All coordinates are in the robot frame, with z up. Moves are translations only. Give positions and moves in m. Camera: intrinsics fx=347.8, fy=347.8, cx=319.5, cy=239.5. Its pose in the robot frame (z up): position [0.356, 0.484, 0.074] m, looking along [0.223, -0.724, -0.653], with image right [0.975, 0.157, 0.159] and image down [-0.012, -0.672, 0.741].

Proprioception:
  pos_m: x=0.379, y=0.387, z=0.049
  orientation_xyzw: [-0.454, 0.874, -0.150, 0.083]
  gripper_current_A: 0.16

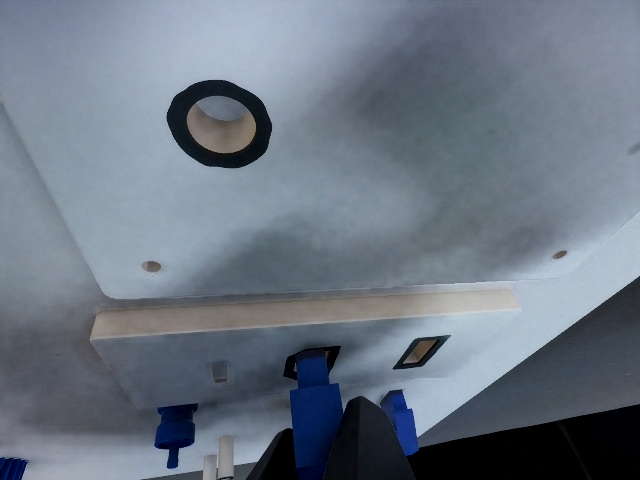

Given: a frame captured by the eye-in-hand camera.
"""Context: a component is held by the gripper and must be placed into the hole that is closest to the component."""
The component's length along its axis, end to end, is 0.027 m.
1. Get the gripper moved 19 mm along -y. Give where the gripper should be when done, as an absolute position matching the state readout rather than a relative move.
x=0.379, y=0.368, z=0.049
